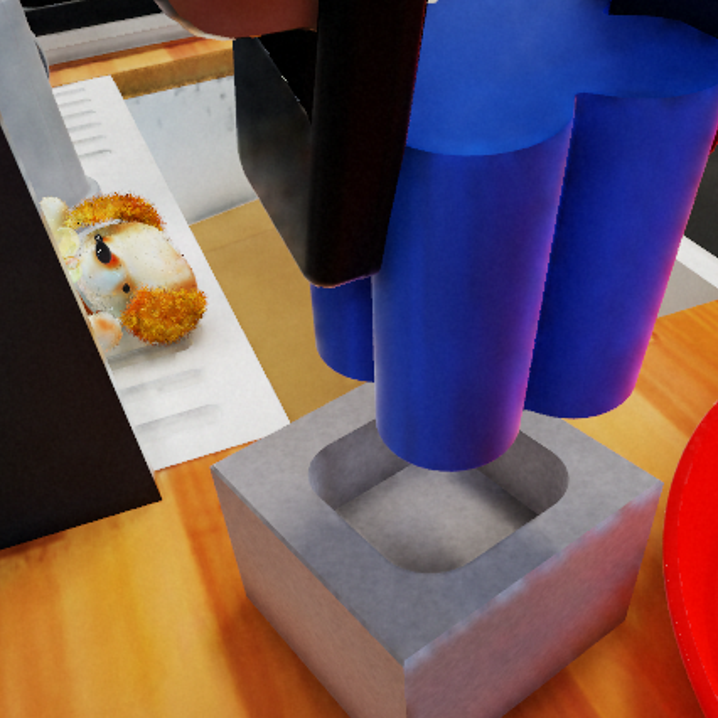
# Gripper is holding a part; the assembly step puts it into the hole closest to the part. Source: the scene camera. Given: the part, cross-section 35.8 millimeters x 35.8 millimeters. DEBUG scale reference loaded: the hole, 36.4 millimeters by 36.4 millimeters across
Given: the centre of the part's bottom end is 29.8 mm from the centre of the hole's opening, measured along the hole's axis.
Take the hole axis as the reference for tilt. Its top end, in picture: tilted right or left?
right
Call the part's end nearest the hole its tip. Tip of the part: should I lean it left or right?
Right.
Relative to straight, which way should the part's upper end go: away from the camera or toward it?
Its upper end should go away from the camera.
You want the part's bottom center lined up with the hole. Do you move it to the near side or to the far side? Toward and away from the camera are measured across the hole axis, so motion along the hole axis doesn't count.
far side
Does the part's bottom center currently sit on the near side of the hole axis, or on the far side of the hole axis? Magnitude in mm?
near side, 8.2 mm
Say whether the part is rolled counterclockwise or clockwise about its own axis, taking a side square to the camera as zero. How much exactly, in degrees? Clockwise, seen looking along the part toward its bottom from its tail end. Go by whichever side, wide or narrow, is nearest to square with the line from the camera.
counterclockwise, 36 degrees
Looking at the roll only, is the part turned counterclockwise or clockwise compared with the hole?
clockwise
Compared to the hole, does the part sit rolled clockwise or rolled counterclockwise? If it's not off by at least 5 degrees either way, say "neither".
clockwise
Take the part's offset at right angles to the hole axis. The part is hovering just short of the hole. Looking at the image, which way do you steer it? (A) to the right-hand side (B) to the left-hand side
B
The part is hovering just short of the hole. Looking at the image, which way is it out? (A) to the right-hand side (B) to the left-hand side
A
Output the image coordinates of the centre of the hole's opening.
(435, 472)
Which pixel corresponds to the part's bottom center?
(469, 355)
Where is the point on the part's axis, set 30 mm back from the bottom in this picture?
(490, 134)
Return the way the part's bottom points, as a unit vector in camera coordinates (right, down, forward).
[0.06, 0.62, 0.78]
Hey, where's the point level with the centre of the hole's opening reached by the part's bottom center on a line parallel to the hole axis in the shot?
(464, 508)
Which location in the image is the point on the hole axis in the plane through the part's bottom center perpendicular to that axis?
(434, 321)
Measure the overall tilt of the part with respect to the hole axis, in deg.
6 degrees
